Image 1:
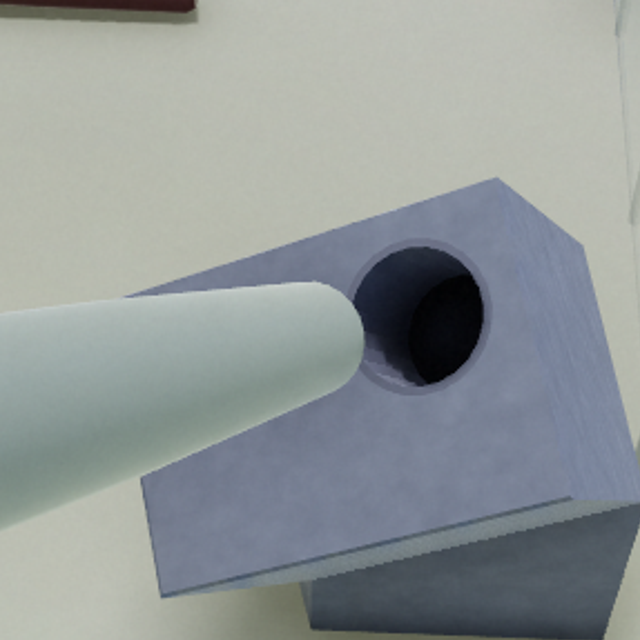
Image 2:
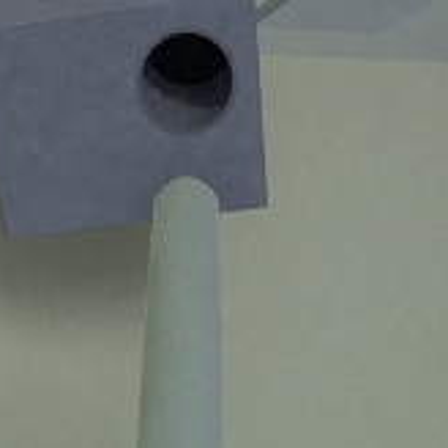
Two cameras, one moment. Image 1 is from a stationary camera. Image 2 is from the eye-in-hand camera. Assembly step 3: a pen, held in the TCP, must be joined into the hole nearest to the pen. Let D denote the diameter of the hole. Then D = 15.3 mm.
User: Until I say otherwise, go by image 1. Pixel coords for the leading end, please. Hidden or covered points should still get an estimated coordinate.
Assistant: [319, 336]

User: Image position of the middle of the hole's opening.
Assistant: [415, 316]

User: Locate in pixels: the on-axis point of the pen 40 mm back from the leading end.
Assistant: [59, 402]

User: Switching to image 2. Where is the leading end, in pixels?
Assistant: [186, 198]

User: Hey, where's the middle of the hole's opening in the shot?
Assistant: [186, 83]

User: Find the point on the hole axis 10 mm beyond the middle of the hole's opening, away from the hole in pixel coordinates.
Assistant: [185, 109]

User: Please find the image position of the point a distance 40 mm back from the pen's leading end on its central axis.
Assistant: [180, 402]

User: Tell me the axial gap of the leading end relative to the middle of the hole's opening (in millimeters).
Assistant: 27.5 mm

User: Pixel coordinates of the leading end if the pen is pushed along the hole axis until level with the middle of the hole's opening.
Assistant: [189, 119]

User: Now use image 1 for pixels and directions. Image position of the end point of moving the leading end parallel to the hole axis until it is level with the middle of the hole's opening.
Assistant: [425, 367]

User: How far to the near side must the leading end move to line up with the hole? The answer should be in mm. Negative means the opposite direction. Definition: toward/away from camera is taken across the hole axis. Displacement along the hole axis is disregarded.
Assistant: -3.0

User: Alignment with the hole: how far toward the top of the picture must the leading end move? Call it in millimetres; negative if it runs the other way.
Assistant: 4.9

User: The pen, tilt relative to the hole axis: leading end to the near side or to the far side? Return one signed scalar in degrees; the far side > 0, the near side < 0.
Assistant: 5

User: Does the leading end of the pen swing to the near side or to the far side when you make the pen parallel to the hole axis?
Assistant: Near side

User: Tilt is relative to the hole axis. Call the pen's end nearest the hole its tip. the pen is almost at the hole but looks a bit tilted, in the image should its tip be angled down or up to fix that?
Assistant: its tip should be angled down.

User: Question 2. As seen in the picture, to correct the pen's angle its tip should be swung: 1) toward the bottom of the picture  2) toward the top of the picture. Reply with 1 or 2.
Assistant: 1
